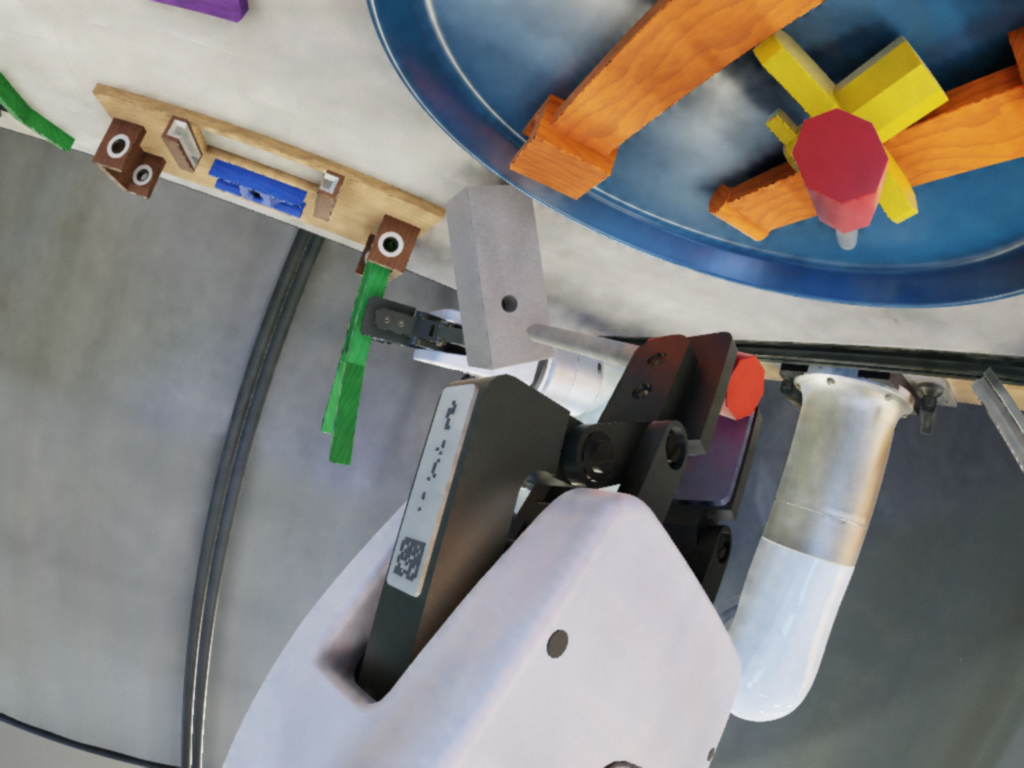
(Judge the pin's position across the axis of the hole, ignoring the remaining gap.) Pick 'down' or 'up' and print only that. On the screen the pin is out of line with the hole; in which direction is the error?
down
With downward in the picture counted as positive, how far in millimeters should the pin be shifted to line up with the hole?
-15.0 mm
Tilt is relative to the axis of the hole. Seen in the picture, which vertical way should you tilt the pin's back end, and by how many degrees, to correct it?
Up, 7°
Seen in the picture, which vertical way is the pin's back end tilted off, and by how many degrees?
Down, 7°
